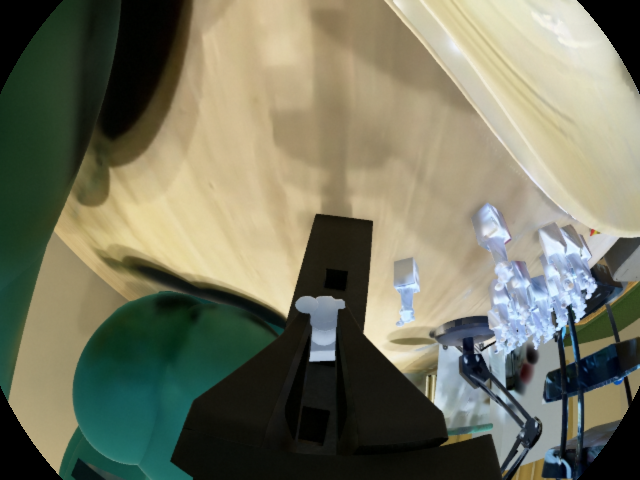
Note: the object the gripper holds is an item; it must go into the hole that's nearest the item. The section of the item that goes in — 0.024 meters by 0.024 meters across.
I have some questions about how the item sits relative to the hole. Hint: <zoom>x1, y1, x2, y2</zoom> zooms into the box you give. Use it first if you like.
<zoom>280, 260, 390, 370</zoom>
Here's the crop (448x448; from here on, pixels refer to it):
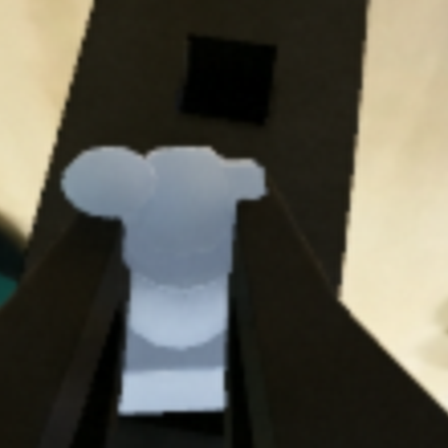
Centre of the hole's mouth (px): (174, 355)
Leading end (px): (175, 342)
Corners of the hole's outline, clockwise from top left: (116, 275), (260, 298), (237, 438), (85, 412)
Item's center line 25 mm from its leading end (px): (177, 304)
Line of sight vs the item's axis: 13°
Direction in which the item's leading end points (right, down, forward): [0.00, 0.61, 0.79]
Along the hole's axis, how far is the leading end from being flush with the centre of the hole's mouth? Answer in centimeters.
Unclear when looking along the axis: about 0.00 to 0.70 cm. A side view would help.
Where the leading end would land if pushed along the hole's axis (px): (175, 344)
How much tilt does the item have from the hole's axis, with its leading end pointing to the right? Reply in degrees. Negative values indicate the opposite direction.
-1
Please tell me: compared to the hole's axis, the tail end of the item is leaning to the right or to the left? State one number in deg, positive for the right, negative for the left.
1
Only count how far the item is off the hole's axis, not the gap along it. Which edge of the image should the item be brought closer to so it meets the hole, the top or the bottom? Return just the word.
bottom
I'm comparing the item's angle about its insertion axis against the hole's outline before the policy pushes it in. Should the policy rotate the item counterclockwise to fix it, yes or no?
No.
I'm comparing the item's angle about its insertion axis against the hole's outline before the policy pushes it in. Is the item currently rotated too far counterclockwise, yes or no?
Yes.
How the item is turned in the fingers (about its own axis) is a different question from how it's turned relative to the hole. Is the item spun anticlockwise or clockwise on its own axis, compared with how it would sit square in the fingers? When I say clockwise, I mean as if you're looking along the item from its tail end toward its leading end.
Anticlockwise
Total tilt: 2°
